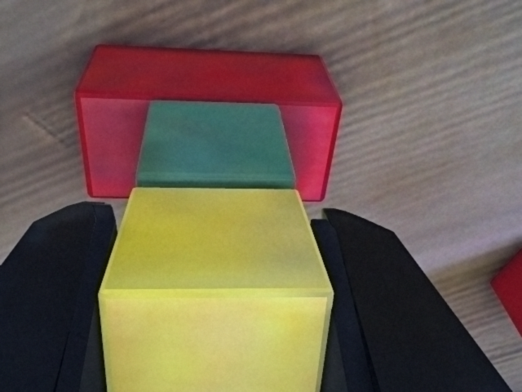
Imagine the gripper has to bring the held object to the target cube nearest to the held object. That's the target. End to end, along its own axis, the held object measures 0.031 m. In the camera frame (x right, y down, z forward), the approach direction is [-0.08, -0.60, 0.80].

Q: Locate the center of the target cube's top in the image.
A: (215, 239)

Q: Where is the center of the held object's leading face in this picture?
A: (215, 257)

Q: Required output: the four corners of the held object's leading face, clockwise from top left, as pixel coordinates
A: (131, 185), (298, 187), (286, 319), (139, 321)

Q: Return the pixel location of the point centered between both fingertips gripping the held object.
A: (216, 265)

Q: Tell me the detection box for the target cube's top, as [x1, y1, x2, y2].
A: [133, 175, 298, 292]

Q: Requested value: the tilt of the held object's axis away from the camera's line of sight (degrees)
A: 32°

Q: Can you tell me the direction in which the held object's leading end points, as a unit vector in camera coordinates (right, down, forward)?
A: [-0.08, -0.43, 0.90]

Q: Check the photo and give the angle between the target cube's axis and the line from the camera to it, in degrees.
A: 41°

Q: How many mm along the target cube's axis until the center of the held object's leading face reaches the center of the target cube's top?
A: 6 mm

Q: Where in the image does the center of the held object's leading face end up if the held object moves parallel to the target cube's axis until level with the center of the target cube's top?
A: (214, 236)

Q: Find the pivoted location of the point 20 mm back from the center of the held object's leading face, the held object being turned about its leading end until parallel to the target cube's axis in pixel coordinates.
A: (216, 347)

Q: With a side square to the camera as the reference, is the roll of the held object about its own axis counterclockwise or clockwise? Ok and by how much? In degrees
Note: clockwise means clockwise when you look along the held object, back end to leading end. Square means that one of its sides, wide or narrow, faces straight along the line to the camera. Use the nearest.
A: Clockwise, 1°

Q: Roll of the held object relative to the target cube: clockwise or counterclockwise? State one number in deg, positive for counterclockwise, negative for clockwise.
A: 0

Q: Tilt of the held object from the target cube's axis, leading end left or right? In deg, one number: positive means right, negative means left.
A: 0

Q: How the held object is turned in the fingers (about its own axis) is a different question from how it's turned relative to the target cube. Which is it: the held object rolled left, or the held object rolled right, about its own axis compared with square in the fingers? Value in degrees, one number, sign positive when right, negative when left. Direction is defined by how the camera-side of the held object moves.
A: 0

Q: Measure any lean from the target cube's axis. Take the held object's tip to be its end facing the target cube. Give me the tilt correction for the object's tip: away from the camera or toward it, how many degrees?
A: Toward the camera, 11°

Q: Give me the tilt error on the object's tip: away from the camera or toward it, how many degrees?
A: Away from the camera, 11°
